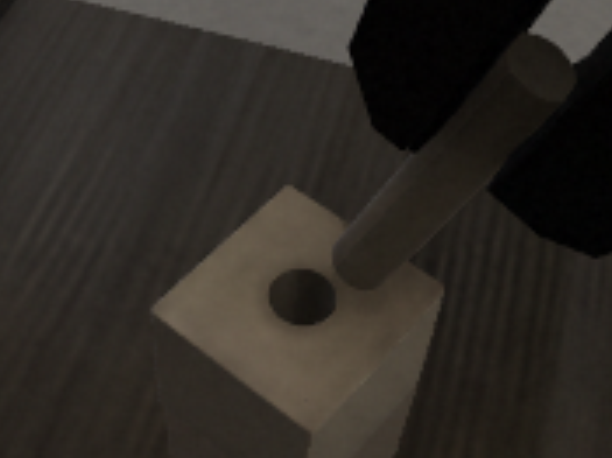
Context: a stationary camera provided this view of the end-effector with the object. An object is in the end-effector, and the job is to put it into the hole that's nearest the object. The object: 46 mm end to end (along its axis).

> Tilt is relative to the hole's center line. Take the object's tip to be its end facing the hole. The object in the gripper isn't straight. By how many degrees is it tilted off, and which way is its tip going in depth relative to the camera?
7°, tip away from the camera
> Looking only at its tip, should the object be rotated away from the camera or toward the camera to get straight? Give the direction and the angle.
Toward the camera, 7°
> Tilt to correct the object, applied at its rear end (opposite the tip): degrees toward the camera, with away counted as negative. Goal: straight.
-7°
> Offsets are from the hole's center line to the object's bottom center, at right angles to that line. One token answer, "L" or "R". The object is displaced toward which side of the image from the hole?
R
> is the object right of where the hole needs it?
yes
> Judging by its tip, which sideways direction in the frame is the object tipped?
Left
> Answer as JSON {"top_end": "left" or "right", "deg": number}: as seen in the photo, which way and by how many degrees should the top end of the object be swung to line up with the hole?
{"top_end": "left", "deg": 19}
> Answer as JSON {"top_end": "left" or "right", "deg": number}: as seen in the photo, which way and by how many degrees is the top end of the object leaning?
{"top_end": "right", "deg": 19}
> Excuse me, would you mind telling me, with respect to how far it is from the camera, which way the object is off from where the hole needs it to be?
Too far from the camera
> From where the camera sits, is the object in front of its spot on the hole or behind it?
behind
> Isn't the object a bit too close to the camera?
No
